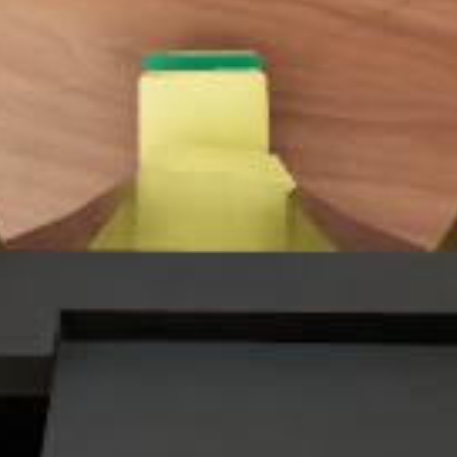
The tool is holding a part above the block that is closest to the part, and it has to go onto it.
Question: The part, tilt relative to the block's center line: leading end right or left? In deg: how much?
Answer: 0.3° right

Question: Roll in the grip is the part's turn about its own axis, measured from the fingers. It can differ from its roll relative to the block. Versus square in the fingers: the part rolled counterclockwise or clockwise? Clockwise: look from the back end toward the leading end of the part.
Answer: Clockwise

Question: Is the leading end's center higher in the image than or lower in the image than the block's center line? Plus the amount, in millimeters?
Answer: 0 mm

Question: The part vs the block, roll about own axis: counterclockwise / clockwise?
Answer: Clockwise

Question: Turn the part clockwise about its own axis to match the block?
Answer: No

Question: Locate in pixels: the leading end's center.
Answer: (206, 222)

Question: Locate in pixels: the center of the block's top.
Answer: (206, 221)

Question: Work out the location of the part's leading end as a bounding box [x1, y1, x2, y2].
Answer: [130, 140, 278, 310]

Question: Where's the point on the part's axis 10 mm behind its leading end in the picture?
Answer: (206, 235)

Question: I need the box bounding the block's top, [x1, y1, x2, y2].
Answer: [138, 72, 279, 384]

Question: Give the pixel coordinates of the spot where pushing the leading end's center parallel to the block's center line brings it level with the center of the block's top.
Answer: (206, 221)

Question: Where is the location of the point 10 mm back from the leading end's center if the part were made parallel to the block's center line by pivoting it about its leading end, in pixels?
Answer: (206, 235)

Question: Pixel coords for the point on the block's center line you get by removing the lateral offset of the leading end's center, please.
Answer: (206, 223)
